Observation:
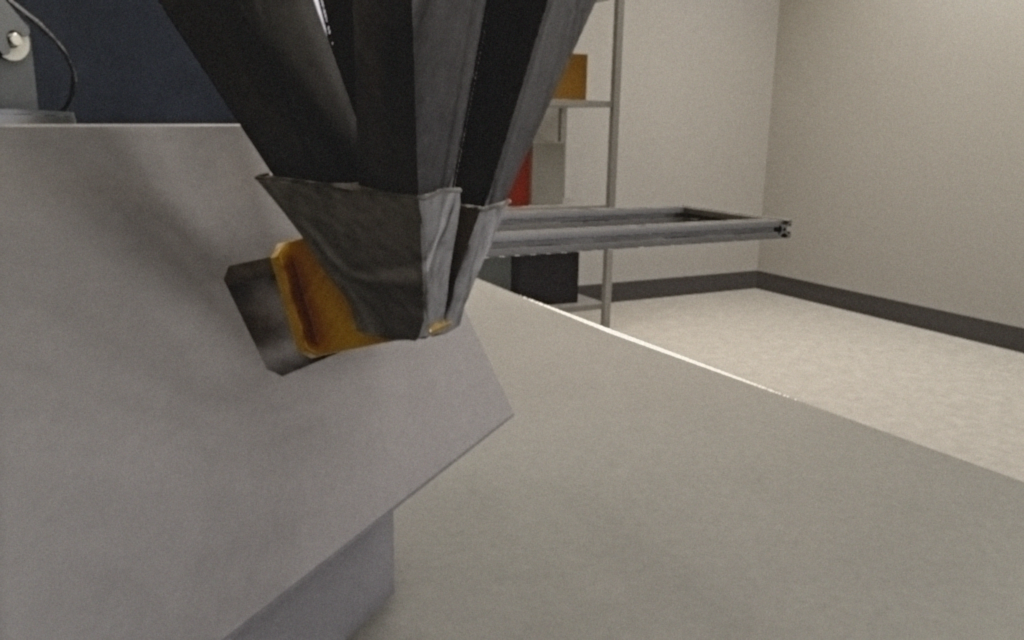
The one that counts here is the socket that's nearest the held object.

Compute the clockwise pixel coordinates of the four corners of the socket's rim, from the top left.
[218, 268], [346, 240], [389, 331], [272, 380]
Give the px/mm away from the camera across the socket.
3.7
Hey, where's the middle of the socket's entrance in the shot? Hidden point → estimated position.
[313, 303]
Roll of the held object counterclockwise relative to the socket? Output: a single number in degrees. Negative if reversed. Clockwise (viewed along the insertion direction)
0.0
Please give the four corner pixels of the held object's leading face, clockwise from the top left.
[265, 246], [389, 220], [415, 315], [299, 362]
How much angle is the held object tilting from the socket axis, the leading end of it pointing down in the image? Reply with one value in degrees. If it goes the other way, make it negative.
-11.7
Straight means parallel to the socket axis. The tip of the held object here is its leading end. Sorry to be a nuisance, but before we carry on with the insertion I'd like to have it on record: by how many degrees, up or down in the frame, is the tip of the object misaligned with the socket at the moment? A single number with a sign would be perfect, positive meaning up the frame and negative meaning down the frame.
+11.7°
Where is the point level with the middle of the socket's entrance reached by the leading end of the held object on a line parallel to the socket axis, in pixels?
[313, 303]
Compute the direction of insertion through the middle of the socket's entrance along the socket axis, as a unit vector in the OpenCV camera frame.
[-0.81, 0.38, 0.44]
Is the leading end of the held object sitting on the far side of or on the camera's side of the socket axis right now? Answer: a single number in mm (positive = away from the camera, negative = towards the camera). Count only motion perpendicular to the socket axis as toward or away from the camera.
0.1
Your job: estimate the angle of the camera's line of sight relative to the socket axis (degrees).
52.3°
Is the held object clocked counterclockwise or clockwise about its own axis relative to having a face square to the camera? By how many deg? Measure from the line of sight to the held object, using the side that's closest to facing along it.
Counterclockwise, 2.0°
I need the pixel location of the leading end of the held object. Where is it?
[348, 284]
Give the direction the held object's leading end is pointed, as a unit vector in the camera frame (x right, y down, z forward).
[-0.87, 0.17, 0.47]
